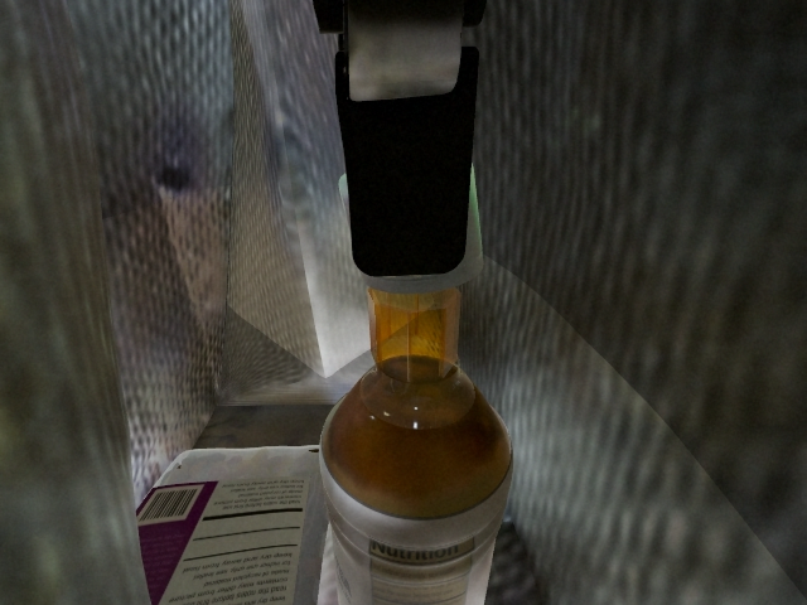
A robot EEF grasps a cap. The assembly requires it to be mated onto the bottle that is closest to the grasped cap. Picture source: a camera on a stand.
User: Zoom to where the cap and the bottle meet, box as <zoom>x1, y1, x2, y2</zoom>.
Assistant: <zoom>300, 190, 530, 420</zoom>
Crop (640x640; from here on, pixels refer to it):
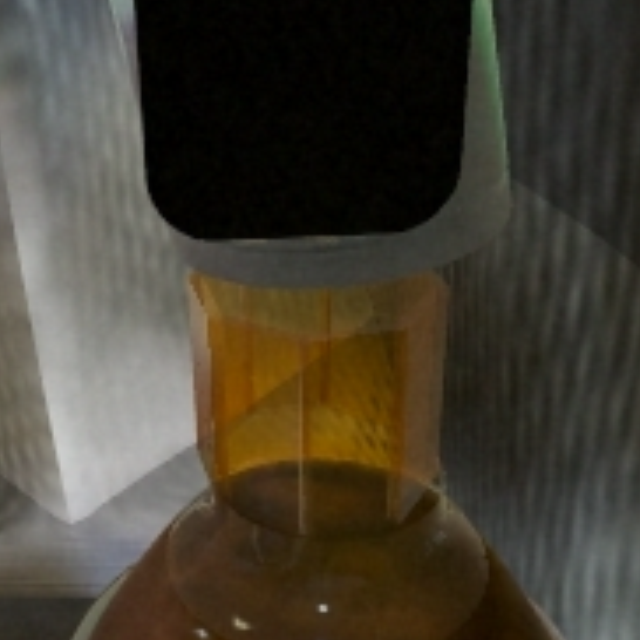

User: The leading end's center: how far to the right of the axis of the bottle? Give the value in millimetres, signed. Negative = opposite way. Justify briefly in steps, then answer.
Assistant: Leading end at [337, 216], bottle at [316, 280]
Gap along the axis ≈ 8.4 mm
Pushed straight on, it lands at [336, 298]
Its miss has a component of 21.0 px to the right
Scale that way ≈ 10.32 px/mm
Offset = 21.0 / 10.32 = 2.0 mm
Answer: +2.0

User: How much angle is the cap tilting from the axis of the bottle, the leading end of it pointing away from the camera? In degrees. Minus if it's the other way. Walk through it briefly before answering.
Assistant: If it were straight, the cap would be seen about 68° from end-on
It's seen about 67° from end-on
Its rear end leans 68 - 67 = 1° nearer to the camera, so its leading end points further from the camera
Answer: +1

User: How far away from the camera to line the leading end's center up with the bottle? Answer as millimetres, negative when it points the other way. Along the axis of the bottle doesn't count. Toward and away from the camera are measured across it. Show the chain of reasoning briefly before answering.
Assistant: Leading end at [337, 216], bottle at [316, 280]
Gap along the axis ≈ 8.4 mm
Pushed straight on, it lands at [336, 298]
Its miss has a component of 18.3 px nearer to the camera
Scale that way ≈ 4.51 px/mm
Offset = 18.3 / 4.51 = 4.1 mm
Answer: +4.1
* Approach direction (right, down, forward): [0.01, 0.89, 0.46]
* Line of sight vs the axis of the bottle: 65 degrees
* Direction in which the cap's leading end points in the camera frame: [0.14, 0.88, 0.46]
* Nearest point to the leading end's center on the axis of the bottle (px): [315, 200]
